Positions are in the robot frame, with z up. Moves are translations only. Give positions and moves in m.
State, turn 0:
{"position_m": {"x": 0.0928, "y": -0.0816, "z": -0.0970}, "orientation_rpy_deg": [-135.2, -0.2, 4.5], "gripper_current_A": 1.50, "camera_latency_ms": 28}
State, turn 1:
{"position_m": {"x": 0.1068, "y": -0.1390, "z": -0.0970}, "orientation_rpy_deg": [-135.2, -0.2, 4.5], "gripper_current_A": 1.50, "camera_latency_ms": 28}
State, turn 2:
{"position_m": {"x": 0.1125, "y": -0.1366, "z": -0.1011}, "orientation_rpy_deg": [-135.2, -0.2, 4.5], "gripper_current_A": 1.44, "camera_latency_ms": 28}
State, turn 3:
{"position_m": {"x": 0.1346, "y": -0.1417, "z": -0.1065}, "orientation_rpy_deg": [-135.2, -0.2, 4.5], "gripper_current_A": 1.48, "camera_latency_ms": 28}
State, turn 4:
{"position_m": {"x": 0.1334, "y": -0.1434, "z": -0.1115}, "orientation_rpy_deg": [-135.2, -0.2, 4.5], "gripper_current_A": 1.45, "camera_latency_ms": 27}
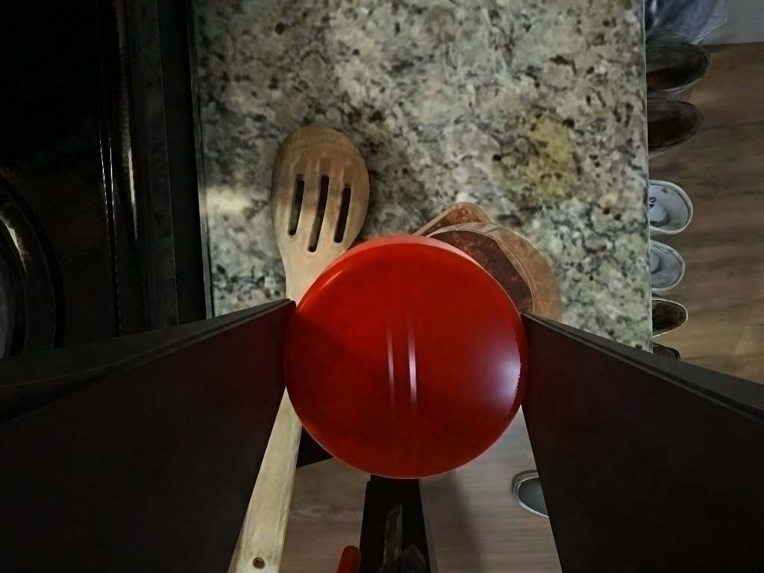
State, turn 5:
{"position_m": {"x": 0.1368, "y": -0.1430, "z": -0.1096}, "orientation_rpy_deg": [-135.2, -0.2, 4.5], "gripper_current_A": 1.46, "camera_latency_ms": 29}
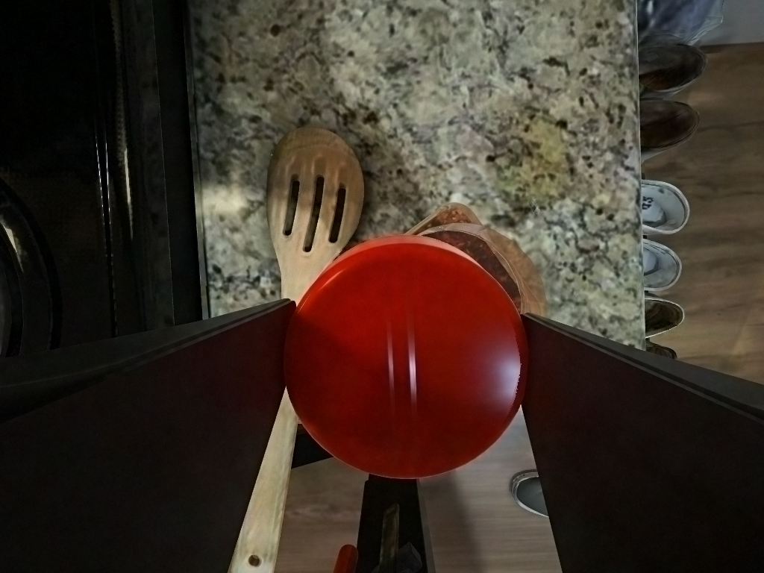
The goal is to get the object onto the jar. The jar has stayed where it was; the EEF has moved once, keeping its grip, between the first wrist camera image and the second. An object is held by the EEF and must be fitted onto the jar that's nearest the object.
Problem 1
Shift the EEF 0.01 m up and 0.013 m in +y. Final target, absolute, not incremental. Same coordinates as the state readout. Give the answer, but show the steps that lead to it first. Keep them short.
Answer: Now at {"x": 0.1368, "y": -0.1430, "z": -0.1096}
Move by {"x": 0.0000, "y": 0.0130, "z": 0.0100}
x: 0.1368 + 0.0000 = 0.1368
y: -0.1430 + 0.0130 = -0.1300
z: -0.1096 + 0.0100 = -0.0996
Answer: {"x": 0.1368, "y": -0.1300, "z": -0.0996}
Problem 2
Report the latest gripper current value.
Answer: 1.46 A
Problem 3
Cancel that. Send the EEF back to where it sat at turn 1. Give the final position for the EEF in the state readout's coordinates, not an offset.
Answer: {"x": 0.1068, "y": -0.1390, "z": -0.0970}
